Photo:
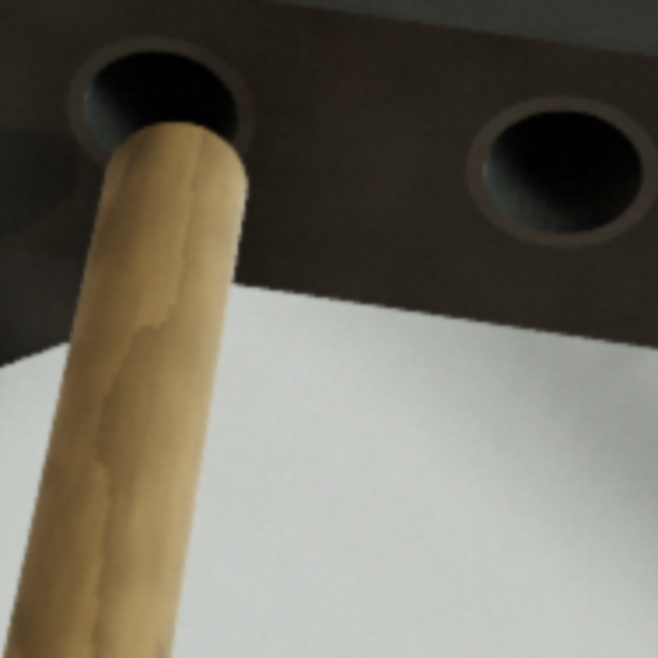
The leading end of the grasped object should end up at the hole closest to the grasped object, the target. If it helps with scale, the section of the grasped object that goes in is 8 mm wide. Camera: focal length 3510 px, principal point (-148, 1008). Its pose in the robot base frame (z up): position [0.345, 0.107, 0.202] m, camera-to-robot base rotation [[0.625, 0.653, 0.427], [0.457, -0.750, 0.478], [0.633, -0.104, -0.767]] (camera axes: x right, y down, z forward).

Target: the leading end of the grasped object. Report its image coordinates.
(177, 174)

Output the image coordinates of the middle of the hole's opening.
(160, 114)

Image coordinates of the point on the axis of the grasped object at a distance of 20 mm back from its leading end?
(140, 372)

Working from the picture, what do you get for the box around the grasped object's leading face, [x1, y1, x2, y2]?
[107, 111, 248, 235]

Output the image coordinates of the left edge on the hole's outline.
(85, 96)

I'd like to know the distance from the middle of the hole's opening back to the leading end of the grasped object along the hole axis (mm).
4.8

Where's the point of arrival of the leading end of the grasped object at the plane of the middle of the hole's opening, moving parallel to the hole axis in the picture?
(191, 119)

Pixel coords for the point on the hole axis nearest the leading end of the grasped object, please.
(147, 169)

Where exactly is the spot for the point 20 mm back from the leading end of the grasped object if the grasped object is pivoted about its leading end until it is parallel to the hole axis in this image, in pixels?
(117, 421)

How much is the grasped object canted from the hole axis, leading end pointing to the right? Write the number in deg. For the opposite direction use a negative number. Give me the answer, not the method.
-2

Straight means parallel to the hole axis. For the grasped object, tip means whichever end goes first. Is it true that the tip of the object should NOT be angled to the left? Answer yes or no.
yes

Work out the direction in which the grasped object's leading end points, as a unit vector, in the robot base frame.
[-0.05, 0.93, -0.37]

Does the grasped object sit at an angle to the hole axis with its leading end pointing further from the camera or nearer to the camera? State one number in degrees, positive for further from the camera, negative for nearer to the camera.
10

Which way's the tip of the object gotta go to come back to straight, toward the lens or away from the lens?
Toward

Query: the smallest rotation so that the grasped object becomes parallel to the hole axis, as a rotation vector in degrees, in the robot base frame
[9, 2, 5]
